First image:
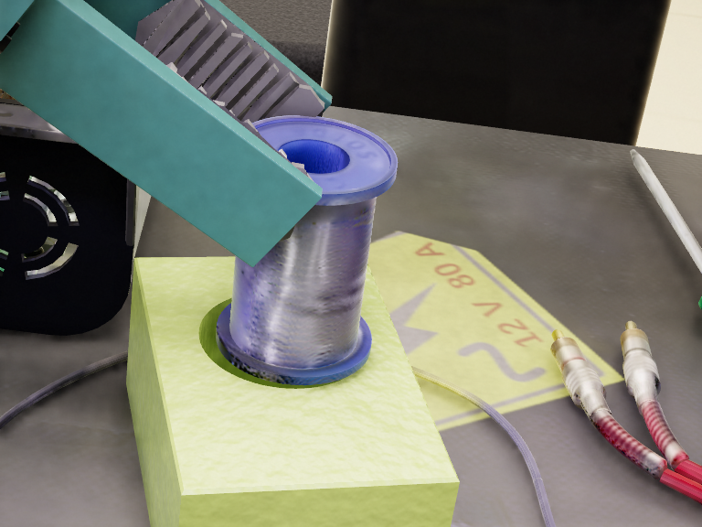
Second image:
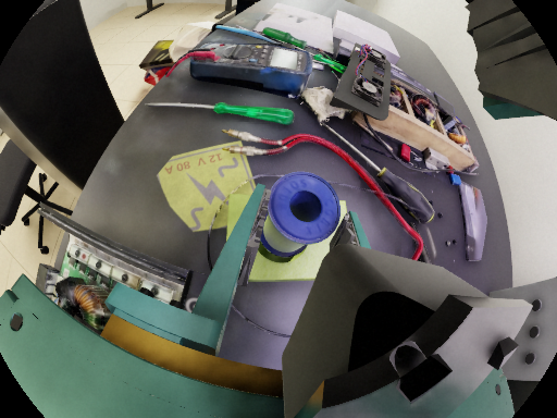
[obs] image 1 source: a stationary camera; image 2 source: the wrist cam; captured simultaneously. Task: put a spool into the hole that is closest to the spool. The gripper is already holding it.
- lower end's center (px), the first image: [294, 339]
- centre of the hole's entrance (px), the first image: [283, 338]
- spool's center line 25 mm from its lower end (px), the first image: [302, 254]
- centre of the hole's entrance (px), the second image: [281, 234]
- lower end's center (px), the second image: [284, 230]
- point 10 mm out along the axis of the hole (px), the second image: [284, 230]
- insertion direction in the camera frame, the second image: [-0.19, 0.35, 0.91]
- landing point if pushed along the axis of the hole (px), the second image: [284, 231]
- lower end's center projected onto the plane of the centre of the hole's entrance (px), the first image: [293, 343]

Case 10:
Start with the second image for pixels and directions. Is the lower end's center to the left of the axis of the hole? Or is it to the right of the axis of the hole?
right

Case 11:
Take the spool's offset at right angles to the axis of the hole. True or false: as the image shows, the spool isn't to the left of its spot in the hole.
True

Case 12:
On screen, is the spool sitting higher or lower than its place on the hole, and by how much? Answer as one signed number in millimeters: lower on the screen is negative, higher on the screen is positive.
+2.3 mm

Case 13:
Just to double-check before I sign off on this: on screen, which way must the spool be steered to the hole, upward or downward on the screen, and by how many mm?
Downward, 2.3 mm

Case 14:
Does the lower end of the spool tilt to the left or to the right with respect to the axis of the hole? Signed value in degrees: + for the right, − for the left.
0.9

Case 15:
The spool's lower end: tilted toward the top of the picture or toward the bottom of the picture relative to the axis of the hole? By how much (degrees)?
1.5° up

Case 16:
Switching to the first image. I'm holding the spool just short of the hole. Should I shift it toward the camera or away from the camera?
I should shift it away from the camera.

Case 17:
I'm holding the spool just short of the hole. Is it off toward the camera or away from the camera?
It's off toward the camera.
